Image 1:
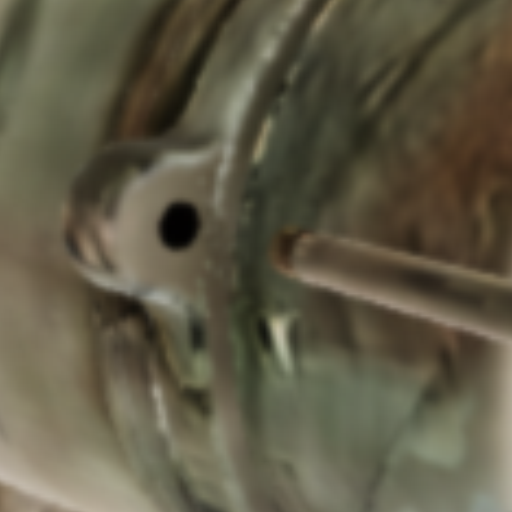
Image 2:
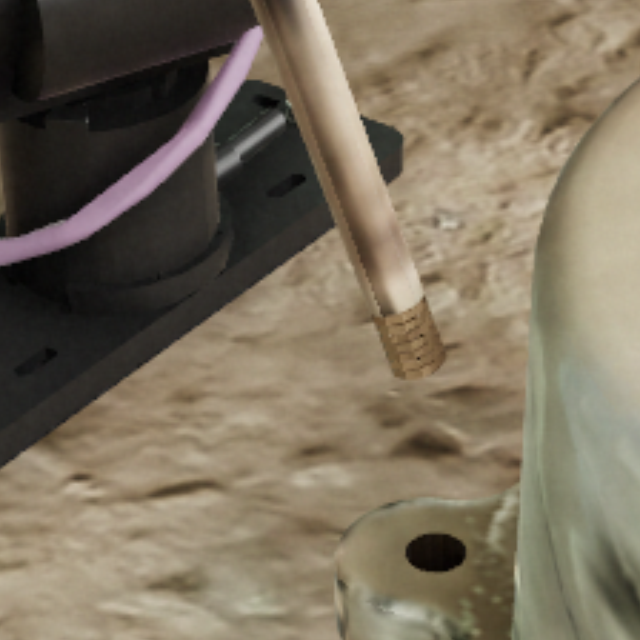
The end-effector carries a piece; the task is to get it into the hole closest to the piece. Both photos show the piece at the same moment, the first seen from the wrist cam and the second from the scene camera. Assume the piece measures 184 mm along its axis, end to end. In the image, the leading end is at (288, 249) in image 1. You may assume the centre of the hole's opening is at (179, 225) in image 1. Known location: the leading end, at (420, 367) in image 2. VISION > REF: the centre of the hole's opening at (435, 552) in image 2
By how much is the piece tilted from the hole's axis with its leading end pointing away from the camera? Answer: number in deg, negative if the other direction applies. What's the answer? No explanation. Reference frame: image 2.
-6
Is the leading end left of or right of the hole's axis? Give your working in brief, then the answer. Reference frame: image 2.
Leading end at (420, 367), hole at (435, 552)
Gap along the axis ≈ 21.9 mm
Pushed straight in, it lands at (419, 547)
Its miss has a component of 16.2 px left
Scale that way ≈ 10.35 px/mm
Offset = 16.2 / 10.35 = 1.6 mm
So: Left
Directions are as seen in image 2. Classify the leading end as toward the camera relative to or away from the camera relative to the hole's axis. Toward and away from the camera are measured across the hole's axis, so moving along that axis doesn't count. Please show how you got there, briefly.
Image 2: leading end at (420, 367), hole at (435, 552)
Image 1: leading end at (288, 249), hole at (179, 225)
Let g be the gap along the axis, d the offset away from image 2's camera, and s the offset to the right in image 2
s ≈ -1.6 mm
In image 2 it looks 17.1 mm out along the axis: 0.76 g + 0.65 d = 17.1
In image 1 it looks -0.2 mm across the axis (down is positive): -0.94 d - 0.34 s = -0.2
Solving: g = 21.8 mm, d = 0.8 mm
So: Away
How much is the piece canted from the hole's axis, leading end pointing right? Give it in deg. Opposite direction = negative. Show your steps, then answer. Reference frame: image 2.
Leading end at (420, 367)
30 mm back along its center line: (313, 80)
If it were straight, that would be at (422, 76)
The difference has a component of 110.4 px left
At about 11.94 px/mm, that's 110.4 / 11.94 = 9.2 mm
Its tail end leans asin(9.2 / 30) = 18° that way, so its leading end points right
So: 18
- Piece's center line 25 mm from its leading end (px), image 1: (380, 275)
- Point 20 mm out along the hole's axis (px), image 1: (288, 251)
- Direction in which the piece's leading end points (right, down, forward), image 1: [-0.53, -0.02, 0.85]
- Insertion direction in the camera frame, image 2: [0.12, 0.74, 0.66]
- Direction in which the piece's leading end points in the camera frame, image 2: [0.40, 0.77, 0.50]
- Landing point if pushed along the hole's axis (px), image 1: (168, 221)
